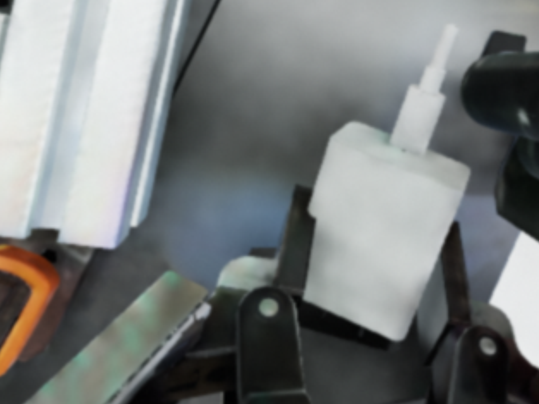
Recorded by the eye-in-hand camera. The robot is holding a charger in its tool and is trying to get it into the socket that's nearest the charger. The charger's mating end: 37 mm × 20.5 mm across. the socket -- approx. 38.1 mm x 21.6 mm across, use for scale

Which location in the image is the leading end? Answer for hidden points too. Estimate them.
[342, 322]

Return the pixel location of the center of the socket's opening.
[340, 312]

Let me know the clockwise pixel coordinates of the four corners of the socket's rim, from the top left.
[288, 273], [402, 306], [399, 354], [270, 318]

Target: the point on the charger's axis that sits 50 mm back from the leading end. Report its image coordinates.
[395, 173]

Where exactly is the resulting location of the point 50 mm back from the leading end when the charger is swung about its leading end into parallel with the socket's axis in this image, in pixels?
[392, 173]

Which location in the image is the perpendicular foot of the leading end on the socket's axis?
[340, 311]

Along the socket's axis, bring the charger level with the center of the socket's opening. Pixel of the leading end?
[342, 322]

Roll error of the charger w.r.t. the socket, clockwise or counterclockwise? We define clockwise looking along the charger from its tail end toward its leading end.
clockwise

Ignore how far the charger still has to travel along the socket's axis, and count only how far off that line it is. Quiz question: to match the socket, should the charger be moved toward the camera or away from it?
Away from it

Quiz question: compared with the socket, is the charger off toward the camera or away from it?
Toward it

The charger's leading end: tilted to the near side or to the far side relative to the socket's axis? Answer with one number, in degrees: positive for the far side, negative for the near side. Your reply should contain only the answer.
-1

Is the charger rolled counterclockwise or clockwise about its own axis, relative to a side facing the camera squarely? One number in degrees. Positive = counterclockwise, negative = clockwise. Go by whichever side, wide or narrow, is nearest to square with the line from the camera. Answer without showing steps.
-6

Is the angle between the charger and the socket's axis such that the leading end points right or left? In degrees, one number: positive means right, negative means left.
-1

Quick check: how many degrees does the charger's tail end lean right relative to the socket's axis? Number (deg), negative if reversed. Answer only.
+1

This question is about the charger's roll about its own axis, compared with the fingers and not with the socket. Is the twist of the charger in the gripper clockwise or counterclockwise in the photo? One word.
clockwise

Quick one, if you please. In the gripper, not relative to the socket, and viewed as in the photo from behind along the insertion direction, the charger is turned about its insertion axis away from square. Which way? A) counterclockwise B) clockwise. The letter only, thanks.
B
